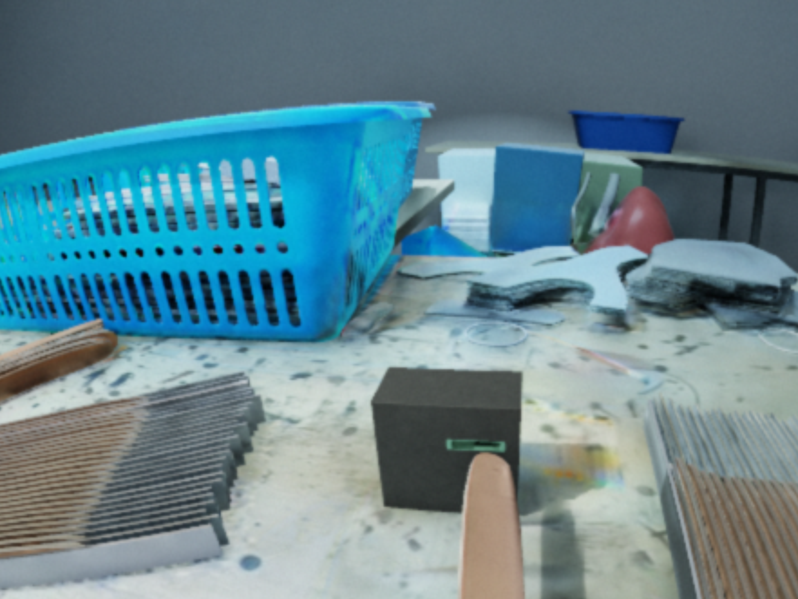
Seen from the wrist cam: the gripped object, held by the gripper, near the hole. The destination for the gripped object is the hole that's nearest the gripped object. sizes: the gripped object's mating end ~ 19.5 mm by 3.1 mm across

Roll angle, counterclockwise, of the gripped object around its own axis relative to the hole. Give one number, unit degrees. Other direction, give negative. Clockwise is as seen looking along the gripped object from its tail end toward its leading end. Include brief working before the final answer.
Across its leading end, its midline runs from x=478, y=453 to x=502, y=460
Matched to the hole, that would run from x=477, y=456 to x=503, y=456
So it's rolled about 21° clockwise
Final answer: -21
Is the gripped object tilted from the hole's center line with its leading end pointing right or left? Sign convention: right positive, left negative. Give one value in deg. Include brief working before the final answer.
Leading end at x=490, y=456
50 mm back along its center line: x=492, y=552
If it were straight, that would be at x=479, y=544
The difference has a component of 14.2 px right
At about 3.02 px/mm, that's 14.2 / 3.02 = 4.7 mm
Its tail end leans asin(4.7 / 50) = 5° that way, so its leading end points left
Final answer: -5
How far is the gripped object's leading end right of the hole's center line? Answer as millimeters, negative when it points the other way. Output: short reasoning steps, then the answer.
Leading end at x=490, y=456, hole at x=475, y=445
Gap along the axis ≈ 8.1 mm
Pushed straight in, it lands at x=492, y=445
Its miss has a component of 16.3 px right
Scale that way ≈ 2.4 px/mm
Offset = 16.3 / 2.4 = 6.8 mm
Final answer: 6.8
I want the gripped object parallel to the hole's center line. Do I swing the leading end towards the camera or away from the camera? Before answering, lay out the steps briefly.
If it were straight, the gripped object would be seen about 37° from end-on
It's seen about 41° from end-on
Its tail end leans 41 - 37 = 4° away from the camera, so its leading end points towards the camera
Final answer: away
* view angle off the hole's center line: 36°
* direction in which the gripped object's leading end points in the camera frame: [0.05, -0.42, 0.91]
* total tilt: 7°
